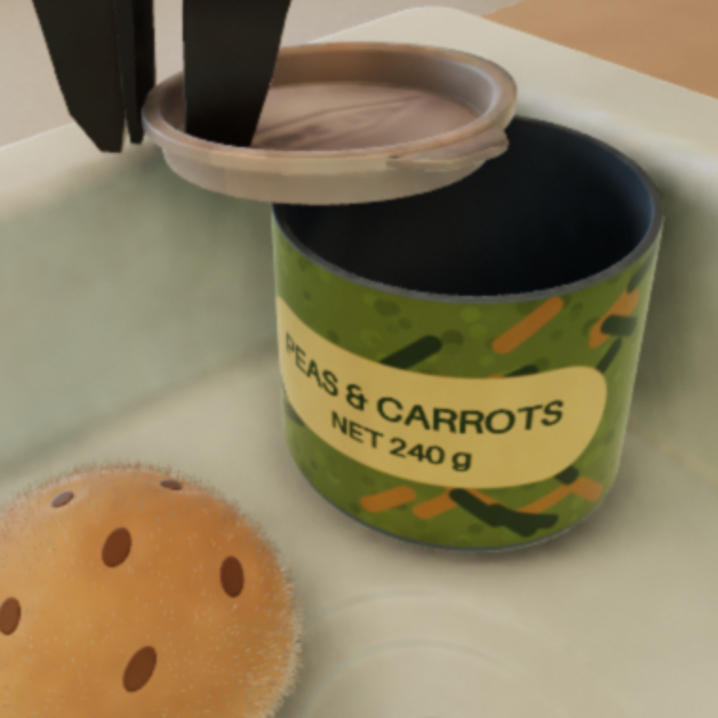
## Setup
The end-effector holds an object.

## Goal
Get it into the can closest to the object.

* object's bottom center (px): (322, 140)
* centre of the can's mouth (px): (455, 192)
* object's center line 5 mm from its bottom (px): (321, 114)
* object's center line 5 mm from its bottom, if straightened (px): (321, 115)
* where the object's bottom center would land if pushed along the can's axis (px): (323, 177)

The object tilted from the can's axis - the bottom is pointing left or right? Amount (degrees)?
right, 1°

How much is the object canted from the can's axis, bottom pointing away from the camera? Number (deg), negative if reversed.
-8

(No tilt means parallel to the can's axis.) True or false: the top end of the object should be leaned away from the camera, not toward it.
False

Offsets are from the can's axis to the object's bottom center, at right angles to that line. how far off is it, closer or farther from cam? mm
farther, 4.8 mm
